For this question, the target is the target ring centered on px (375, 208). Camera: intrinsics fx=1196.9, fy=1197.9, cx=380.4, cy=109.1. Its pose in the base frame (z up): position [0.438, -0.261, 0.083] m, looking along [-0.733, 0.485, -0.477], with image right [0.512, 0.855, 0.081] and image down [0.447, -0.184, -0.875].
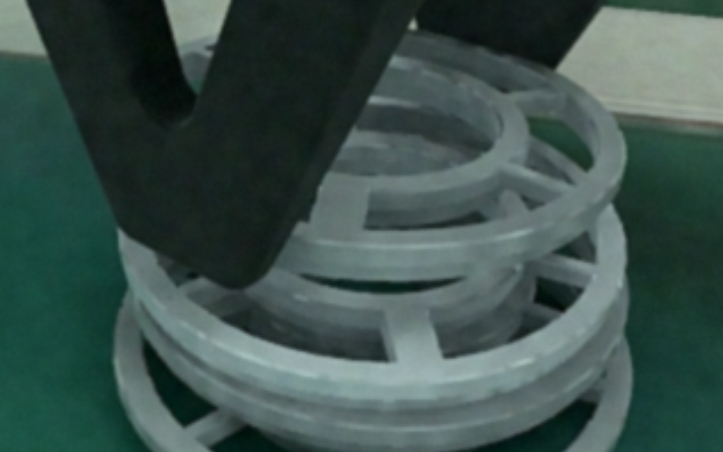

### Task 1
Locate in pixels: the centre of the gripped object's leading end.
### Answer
[363, 151]
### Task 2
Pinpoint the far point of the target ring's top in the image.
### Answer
[384, 91]
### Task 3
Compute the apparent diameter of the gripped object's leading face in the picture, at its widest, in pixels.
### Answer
497
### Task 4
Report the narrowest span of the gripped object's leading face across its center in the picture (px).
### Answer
224
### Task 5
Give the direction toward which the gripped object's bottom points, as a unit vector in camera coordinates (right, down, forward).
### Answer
[-0.07, 0.91, 0.41]
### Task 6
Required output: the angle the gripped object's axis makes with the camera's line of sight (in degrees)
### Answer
64
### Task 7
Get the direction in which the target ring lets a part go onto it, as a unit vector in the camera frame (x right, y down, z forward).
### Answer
[-0.08, 0.88, 0.48]
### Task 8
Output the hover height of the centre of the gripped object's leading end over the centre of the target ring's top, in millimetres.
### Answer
6.0
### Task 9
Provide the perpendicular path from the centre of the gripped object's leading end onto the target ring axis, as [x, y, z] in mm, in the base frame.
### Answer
[2.2, 0.7, 0.0]
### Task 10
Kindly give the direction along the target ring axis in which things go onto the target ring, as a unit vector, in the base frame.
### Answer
[0.00, 0.00, -1.00]
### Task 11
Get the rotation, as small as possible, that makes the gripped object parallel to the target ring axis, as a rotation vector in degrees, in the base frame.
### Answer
[2, 4, 0]
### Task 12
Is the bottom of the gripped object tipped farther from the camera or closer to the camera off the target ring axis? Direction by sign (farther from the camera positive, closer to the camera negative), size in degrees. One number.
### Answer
-4
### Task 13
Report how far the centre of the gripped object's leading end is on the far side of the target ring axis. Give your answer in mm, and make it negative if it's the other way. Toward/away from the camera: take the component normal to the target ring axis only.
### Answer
1.5
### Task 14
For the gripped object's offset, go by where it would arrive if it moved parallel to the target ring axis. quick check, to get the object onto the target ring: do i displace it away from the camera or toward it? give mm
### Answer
toward the camera, 1.5 mm
